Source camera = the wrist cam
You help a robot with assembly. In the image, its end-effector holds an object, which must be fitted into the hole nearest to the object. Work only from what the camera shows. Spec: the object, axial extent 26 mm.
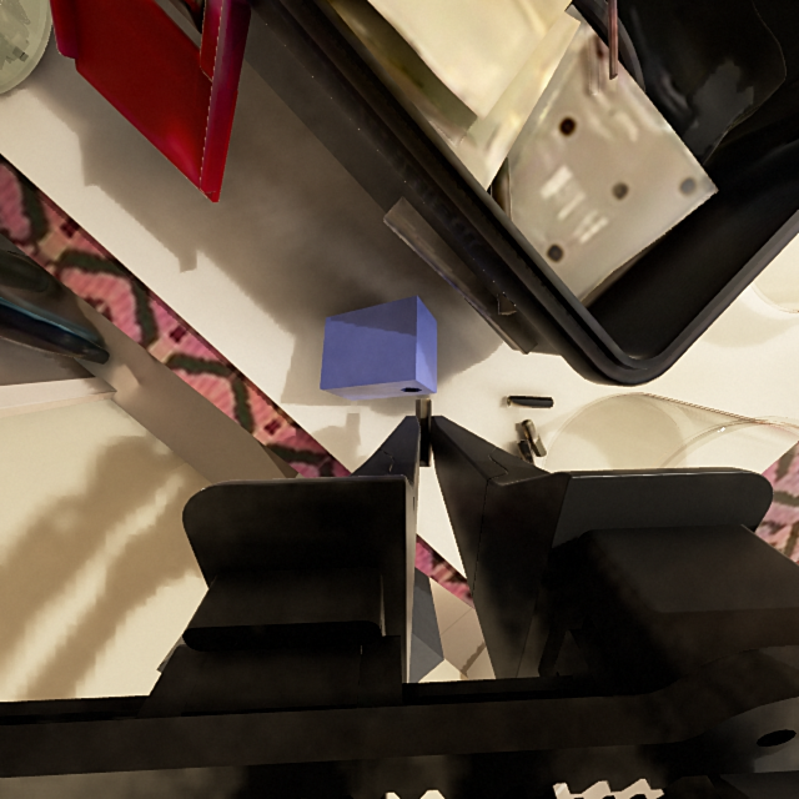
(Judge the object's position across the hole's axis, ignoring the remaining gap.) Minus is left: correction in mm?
-4.9 mm

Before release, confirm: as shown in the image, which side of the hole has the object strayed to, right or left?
Right

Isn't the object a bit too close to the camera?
No

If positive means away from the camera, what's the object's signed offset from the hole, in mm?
+4.1 mm
